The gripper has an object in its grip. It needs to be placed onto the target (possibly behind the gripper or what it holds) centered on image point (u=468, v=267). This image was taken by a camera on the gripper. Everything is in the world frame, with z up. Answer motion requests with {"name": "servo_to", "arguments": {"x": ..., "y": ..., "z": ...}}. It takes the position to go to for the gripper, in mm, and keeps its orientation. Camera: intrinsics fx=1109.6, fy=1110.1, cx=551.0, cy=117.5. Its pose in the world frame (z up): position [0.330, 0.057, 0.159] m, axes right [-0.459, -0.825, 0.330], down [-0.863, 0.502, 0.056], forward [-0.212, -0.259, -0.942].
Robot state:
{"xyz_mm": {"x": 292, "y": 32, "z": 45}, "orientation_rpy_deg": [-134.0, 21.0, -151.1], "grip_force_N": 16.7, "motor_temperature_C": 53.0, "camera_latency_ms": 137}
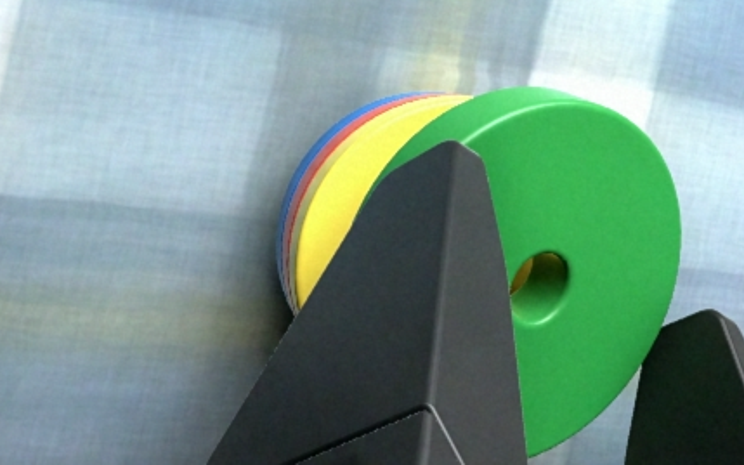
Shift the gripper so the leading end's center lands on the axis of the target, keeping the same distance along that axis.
{"name": "servo_to", "arguments": {"x": 290, "y": 34, "z": 45}}
